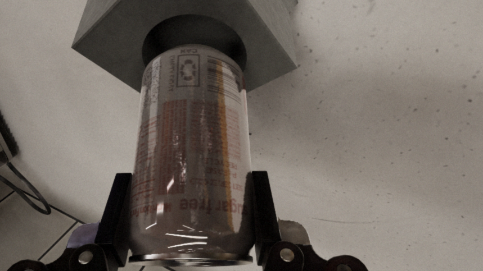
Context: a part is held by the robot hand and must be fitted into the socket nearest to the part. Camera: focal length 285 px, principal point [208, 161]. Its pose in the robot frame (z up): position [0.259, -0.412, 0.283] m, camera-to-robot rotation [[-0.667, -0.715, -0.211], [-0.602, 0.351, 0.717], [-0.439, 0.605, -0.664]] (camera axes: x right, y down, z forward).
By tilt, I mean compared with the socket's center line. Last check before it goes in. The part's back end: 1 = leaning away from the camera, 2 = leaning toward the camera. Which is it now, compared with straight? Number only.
1

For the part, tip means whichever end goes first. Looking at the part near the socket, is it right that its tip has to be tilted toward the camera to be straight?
No

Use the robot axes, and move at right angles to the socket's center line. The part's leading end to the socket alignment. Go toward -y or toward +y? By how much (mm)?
6 mm -y

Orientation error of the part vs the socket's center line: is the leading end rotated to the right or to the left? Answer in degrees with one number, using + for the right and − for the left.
-2

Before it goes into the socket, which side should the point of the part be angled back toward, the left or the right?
It should be angled back toward the right.

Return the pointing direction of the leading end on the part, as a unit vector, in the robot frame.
[0.58, -0.04, -0.81]

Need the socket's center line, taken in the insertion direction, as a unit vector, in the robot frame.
[0.52, 0.00, -0.85]

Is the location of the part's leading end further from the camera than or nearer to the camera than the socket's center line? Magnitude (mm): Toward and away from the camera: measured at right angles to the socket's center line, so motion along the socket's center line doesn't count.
7 mm further

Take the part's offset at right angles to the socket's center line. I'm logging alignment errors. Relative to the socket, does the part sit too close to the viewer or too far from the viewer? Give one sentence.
It sits too far from the viewer.

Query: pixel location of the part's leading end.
[194, 73]

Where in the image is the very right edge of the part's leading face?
[234, 75]

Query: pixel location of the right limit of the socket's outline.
[245, 66]

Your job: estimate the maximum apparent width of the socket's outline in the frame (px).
105

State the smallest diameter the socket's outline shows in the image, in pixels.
81

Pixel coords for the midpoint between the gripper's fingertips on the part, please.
[192, 178]

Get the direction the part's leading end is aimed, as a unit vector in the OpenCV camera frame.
[-0.01, -0.92, 0.39]

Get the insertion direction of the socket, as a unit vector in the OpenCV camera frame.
[0.03, -0.89, 0.46]

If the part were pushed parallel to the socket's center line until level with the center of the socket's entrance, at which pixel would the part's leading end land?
[194, 70]
